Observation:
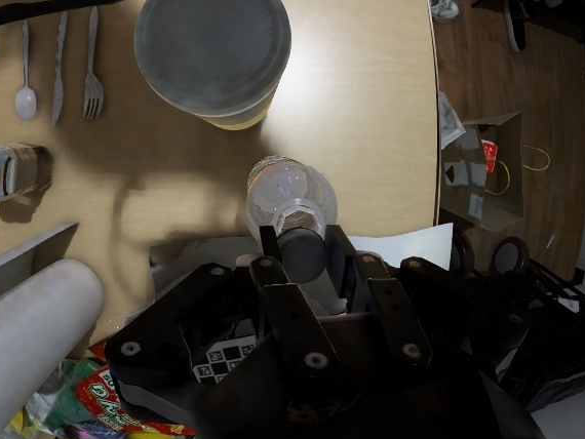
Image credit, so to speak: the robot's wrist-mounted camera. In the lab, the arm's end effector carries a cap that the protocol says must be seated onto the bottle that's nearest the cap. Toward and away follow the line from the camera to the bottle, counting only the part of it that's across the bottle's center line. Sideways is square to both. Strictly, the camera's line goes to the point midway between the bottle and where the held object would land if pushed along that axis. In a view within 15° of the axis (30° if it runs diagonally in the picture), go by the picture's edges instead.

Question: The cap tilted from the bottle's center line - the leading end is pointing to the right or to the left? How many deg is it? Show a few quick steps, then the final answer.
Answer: Leading end at [298, 254]
10 mm back along its center line: [301, 259]
If it were straight, that would be at [300, 261]
The difference has a component of 1.8 px to the right
At about 2.06 px/mm, that's 1.8 / 2.06 = 0.9 mm
Its rear end leans asin(0.9 / 10) = 5° that way, so its leading end points to the left
Final answer: 5 degrees left
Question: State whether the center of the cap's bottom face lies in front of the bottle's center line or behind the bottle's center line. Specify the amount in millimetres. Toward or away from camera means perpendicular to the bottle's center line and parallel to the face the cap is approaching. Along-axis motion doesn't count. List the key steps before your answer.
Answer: Leading end at [298, 254], bottle at [300, 229]
Gap along the axis ≈ 17.8 mm
Pushed straight on, it lands at [294, 244]
Its miss has a component of 11.9 px away from the viewer
Scale that way ≈ 1.69 px/mm
Offset = 11.9 / 1.69 = 7.0 mm
Final answer: 7.0 mm behind
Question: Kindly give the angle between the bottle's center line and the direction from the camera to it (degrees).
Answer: 16
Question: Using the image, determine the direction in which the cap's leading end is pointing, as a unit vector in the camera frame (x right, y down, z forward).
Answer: [0.00, -0.06, 1.00]
